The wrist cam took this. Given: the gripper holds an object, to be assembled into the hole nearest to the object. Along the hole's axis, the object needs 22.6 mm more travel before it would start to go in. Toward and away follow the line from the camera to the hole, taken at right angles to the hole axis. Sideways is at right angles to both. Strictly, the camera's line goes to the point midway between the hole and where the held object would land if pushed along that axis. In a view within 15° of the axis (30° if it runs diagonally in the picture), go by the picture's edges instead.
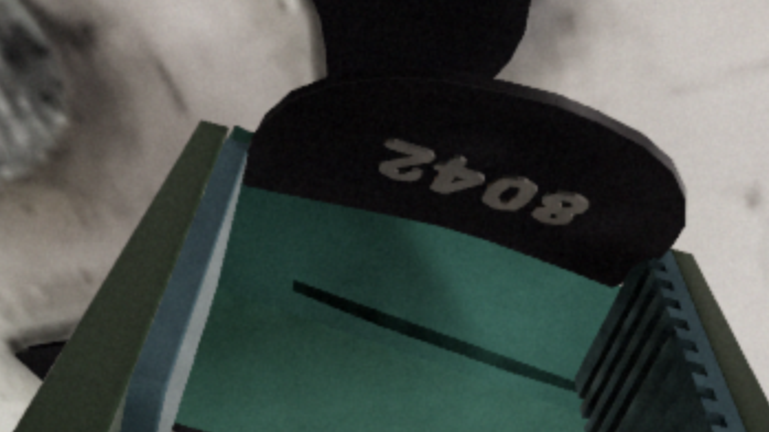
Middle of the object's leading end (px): [434, 237]
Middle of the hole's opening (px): [449, 343]
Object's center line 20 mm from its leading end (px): [486, 181]
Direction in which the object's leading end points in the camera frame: [-0.29, 0.32, 0.90]
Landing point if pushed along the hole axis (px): [358, 310]
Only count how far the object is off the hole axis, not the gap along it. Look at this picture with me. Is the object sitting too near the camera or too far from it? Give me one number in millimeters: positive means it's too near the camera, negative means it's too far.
+10 mm
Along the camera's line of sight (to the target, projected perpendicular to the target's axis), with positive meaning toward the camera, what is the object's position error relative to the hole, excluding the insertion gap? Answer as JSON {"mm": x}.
{"mm": 10}
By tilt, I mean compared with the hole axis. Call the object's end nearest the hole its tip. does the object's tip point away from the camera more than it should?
yes
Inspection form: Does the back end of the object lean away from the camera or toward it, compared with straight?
The back end leans 19° toward the camera.
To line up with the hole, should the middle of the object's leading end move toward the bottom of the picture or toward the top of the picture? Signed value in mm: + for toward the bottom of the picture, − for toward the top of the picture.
13
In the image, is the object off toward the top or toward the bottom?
Top
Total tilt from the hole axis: 19 degrees
